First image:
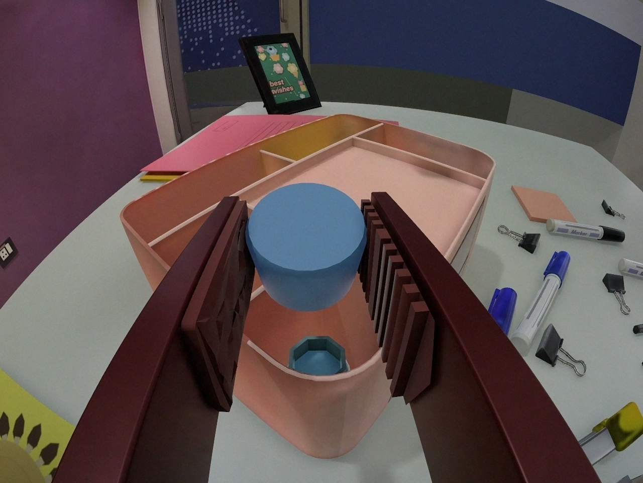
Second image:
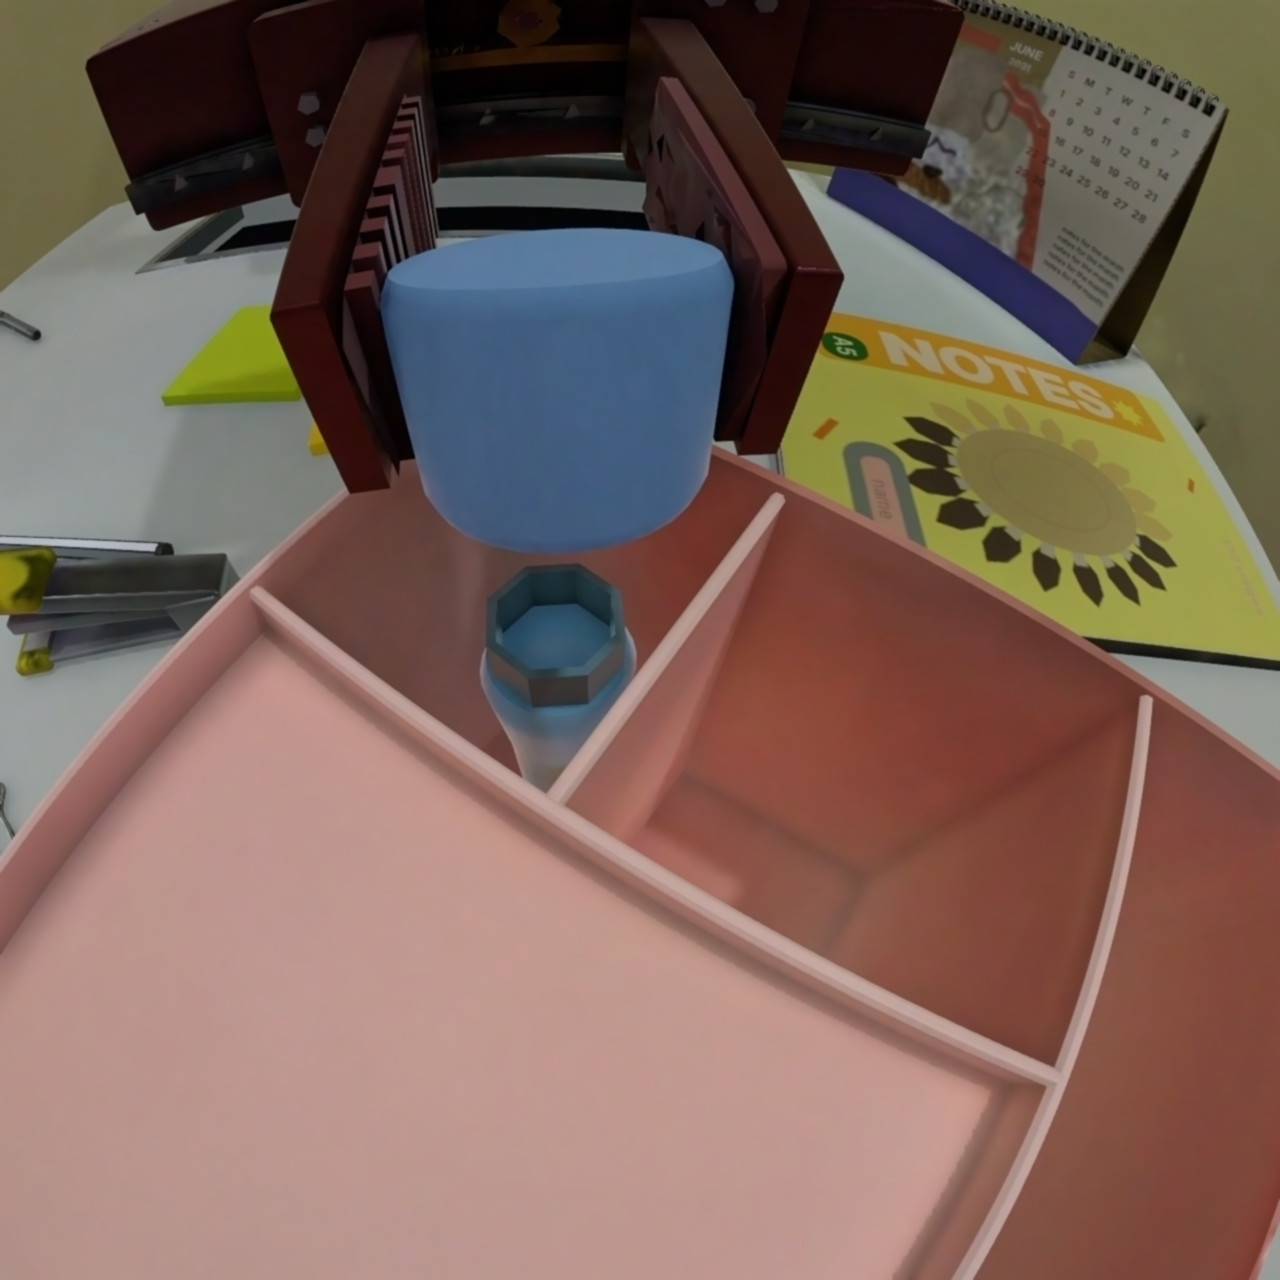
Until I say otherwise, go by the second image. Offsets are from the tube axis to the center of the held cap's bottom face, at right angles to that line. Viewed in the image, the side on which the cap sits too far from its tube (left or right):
Right
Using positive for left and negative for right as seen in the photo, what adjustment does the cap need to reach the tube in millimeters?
+2.1 mm
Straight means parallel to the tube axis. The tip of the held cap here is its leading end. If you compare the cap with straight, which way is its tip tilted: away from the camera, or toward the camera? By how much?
Toward the camera, 13 degrees
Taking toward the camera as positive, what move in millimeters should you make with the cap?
-8.2 mm
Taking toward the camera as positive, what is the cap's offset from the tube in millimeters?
8.2 mm
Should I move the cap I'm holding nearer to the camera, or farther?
I should move it farther.
